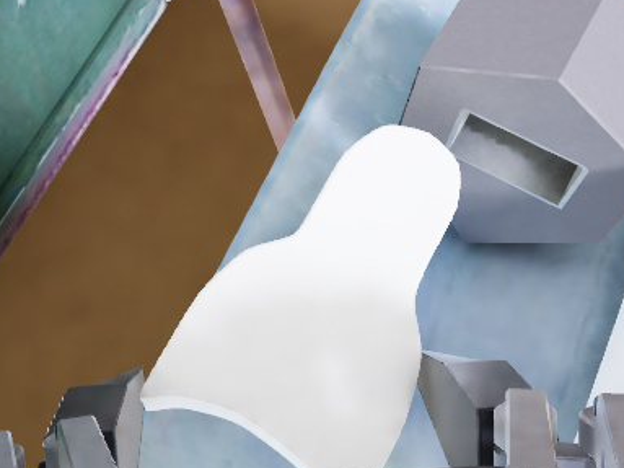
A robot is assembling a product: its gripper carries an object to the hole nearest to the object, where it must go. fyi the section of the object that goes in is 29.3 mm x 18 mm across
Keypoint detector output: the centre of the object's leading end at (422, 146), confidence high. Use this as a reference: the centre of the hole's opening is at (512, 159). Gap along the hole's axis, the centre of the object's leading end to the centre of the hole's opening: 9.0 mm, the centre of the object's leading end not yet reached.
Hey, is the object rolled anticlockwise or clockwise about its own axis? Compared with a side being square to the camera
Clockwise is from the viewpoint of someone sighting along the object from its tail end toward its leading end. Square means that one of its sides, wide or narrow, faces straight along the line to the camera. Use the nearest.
anticlockwise

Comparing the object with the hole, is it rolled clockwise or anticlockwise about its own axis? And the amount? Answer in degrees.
1 deg clockwise

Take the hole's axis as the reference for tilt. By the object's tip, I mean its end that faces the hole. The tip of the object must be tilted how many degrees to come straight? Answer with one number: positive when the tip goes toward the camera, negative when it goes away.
-8°

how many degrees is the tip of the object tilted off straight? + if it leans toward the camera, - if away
+8°

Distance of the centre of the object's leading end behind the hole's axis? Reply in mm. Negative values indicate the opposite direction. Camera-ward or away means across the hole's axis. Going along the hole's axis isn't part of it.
-0.8
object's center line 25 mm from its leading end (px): (372, 231)
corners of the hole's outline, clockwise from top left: (466, 111), (584, 168), (557, 205), (447, 151)
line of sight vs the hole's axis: 56 deg
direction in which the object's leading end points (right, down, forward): [0.52, -0.83, 0.22]
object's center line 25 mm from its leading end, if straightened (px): (375, 225)
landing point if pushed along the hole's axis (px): (438, 119)
